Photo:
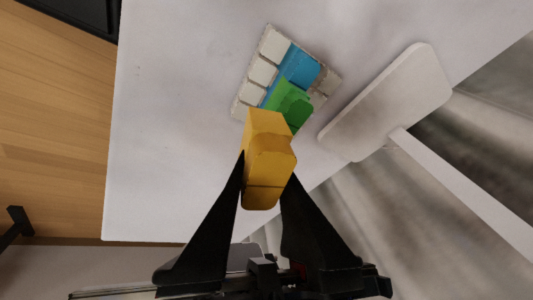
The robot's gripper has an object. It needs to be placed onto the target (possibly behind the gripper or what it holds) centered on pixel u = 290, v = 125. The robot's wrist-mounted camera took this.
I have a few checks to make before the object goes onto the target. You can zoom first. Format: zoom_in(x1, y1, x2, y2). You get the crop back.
zoom_in(180, 50, 360, 230)
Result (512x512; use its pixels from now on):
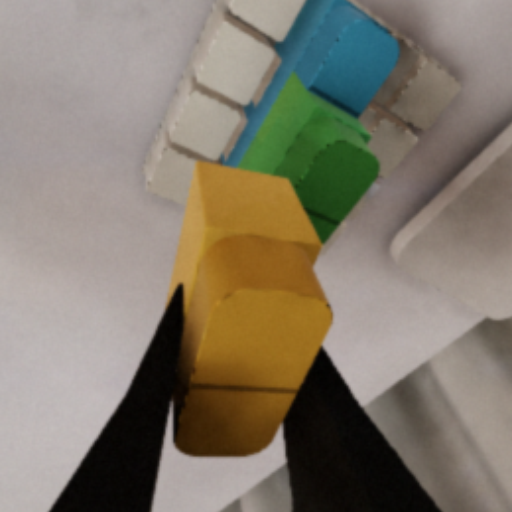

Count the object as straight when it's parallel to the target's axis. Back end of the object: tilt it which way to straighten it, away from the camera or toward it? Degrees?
Away from the camera, 5.5°

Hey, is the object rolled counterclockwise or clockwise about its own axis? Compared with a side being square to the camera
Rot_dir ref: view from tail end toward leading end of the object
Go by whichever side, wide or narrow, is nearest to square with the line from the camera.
clockwise

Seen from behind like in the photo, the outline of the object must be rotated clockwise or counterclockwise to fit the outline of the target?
clockwise

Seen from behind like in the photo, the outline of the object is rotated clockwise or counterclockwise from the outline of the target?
counterclockwise

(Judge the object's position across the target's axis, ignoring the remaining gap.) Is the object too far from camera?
No

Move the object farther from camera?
Yes
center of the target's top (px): [314, 213]
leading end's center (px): [220, 253]
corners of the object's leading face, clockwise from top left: [195, 159], [289, 178], [239, 323], [163, 316]
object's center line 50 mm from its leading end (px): [241, 365]
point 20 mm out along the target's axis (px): [328, 245]
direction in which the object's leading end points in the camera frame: [-0.15, -0.62, 0.77]
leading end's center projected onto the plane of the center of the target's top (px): [213, 214]
